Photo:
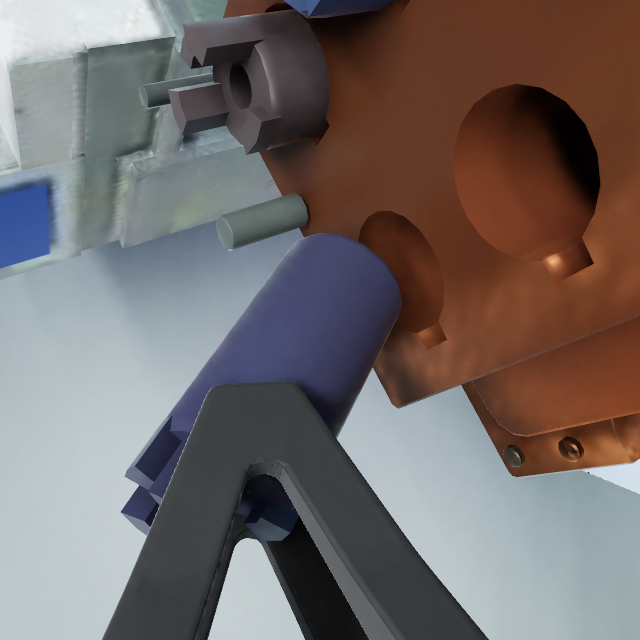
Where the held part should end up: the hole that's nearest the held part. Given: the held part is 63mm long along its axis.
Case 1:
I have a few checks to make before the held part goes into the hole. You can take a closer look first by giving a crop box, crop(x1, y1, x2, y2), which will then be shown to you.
crop(150, 100, 500, 450)
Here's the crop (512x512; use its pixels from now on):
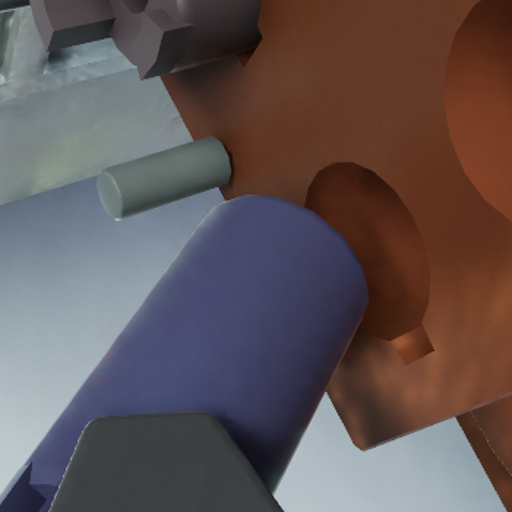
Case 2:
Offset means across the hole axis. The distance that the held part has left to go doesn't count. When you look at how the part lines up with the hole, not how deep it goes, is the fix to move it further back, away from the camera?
No
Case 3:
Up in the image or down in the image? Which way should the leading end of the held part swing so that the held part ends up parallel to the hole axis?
Down
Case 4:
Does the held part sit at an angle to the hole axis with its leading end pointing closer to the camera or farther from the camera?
Farther
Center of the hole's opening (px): [368, 264]
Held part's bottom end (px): [280, 268]
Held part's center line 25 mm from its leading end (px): [206, 389]
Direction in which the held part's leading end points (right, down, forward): [0.42, -0.69, 0.59]
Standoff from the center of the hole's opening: 13.2 mm
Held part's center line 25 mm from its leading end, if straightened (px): [137, 327]
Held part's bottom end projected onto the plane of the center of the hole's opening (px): [346, 241]
